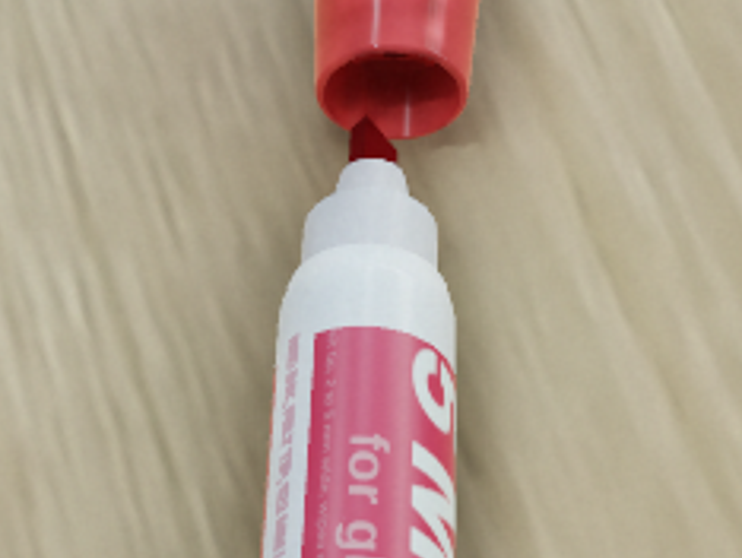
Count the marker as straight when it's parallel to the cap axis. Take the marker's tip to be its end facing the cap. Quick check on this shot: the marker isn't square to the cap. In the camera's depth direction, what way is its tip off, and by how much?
Away from the camera, 6°
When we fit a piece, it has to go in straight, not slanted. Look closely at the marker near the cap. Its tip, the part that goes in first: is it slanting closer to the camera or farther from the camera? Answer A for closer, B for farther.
B
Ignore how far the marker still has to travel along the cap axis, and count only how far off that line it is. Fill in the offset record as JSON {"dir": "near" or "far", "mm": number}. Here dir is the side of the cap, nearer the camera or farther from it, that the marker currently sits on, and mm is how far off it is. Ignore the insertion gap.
{"dir": "far", "mm": 2.9}
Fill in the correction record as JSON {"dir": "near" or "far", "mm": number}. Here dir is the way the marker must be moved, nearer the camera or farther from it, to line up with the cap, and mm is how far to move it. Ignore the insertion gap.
{"dir": "near", "mm": 2.9}
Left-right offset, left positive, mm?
2.1 mm
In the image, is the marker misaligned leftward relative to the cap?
Yes
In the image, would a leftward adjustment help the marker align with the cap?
No
